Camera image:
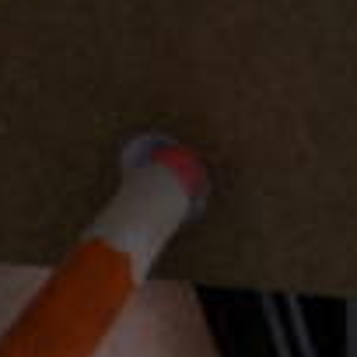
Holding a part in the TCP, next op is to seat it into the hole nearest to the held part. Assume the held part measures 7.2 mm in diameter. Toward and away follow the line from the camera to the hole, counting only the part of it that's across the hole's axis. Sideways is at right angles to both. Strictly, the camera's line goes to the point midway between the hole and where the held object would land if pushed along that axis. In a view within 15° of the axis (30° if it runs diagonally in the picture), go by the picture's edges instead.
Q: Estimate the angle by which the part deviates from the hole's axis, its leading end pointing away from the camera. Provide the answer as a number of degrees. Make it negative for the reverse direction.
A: +3
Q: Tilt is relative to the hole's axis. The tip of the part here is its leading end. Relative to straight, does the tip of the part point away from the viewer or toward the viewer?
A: away
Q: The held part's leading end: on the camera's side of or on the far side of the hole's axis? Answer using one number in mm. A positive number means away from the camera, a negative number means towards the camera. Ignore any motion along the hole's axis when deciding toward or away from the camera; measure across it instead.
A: -6
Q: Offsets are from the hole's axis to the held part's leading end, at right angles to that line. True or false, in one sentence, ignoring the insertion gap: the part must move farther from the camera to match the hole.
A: True, it must move farther from the camera.
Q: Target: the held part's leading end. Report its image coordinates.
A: (178, 165)
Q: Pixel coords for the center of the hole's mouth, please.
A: (163, 178)
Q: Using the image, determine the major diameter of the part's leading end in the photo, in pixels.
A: 57 px
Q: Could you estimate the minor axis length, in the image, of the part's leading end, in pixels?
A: 43 px
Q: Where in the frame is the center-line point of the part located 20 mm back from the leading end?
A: (99, 275)
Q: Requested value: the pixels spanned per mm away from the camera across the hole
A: 6.3
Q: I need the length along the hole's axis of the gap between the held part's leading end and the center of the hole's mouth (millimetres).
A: 4 mm
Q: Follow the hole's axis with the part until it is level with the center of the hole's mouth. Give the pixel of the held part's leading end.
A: (190, 149)
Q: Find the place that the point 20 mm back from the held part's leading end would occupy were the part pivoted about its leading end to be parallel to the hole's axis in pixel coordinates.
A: (94, 280)
